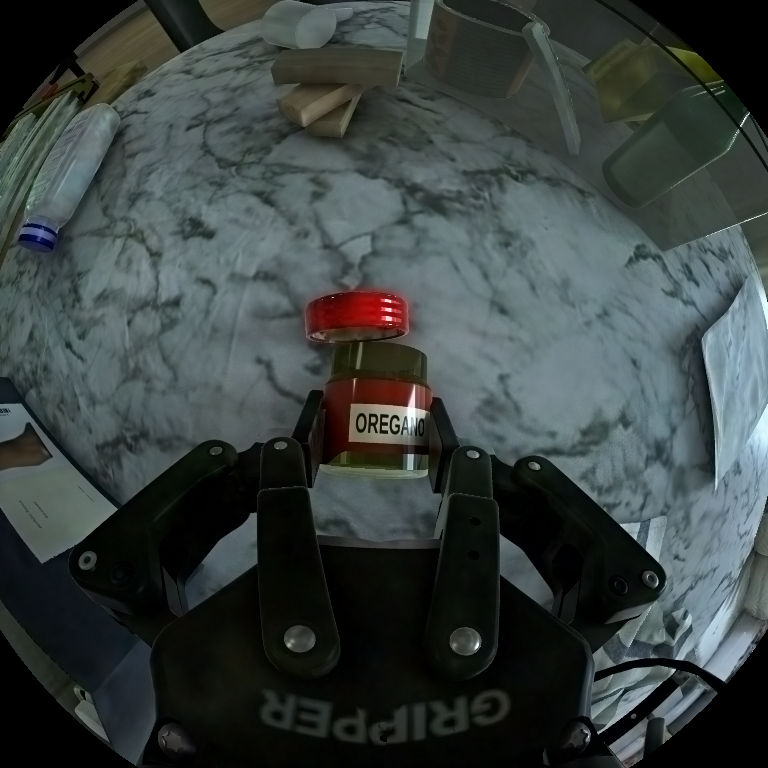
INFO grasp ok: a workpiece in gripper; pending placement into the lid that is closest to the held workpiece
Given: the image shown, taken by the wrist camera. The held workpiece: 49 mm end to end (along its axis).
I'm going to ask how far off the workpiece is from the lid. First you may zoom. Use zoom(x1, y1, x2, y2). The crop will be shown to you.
zoom(290, 300, 510, 520)
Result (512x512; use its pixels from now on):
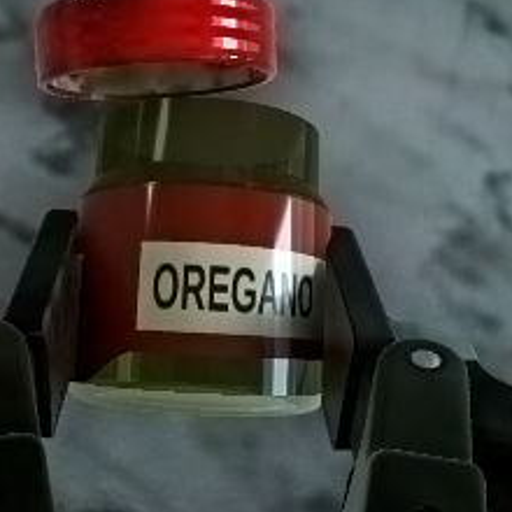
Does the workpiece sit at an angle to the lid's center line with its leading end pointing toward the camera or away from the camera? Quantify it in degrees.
13° away
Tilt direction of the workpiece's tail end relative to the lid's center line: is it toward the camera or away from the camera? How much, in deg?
13° toward
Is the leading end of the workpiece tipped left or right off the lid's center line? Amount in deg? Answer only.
6° right
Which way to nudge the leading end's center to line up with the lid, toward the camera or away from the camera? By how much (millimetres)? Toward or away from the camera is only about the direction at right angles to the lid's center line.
Hard to tell from this view: probably between 4.0 mm toward and 7.0 mm away. A closer look or another angle would help.
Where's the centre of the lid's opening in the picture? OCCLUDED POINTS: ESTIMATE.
(157, 82)
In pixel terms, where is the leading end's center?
(209, 135)
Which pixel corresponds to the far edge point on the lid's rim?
(161, 98)
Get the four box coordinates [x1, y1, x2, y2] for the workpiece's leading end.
[99, 96, 318, 165]
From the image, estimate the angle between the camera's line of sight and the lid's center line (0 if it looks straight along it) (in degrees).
81
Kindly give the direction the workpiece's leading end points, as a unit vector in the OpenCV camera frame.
[0.04, -0.97, 0.23]
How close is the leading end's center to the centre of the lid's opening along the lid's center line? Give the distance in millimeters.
10.1 mm
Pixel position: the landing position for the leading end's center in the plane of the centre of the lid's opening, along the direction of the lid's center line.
(206, 80)
